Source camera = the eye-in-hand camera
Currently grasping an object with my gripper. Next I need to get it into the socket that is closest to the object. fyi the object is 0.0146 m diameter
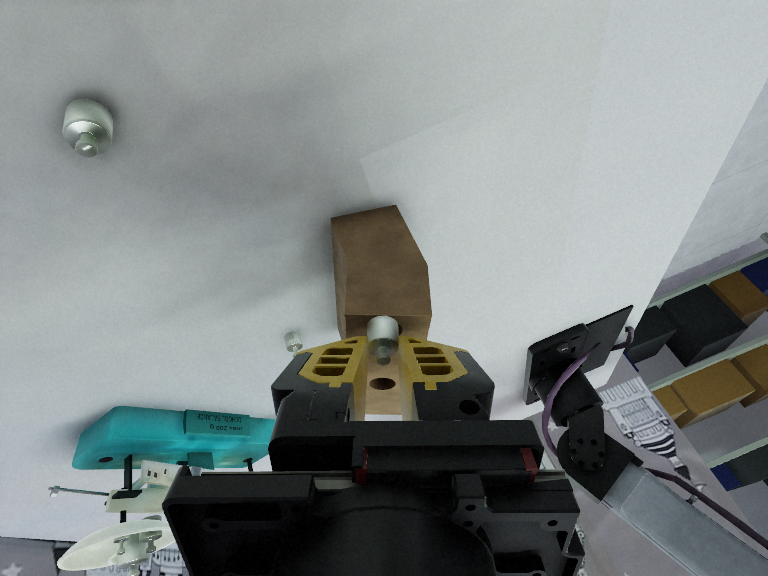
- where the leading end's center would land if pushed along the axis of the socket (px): (382, 323)
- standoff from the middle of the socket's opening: 1 mm
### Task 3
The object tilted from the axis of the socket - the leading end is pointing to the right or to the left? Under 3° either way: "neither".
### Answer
neither
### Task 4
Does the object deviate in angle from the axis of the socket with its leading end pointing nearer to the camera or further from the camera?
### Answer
further
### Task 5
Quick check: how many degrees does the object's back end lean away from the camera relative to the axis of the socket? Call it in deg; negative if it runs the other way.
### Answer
-5
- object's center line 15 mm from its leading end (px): (383, 351)
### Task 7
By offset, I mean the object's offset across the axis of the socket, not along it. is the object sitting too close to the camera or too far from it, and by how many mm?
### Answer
too close to the camera, 6 mm
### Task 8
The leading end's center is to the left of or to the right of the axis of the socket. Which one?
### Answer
left
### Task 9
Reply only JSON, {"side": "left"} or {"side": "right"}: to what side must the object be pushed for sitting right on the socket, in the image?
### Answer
{"side": "right"}
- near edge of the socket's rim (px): (386, 321)
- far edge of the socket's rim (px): (386, 338)
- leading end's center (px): (382, 325)
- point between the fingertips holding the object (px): (383, 346)
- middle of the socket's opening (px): (386, 330)
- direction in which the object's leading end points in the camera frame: [-0.02, -0.72, 0.69]
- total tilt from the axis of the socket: 5°
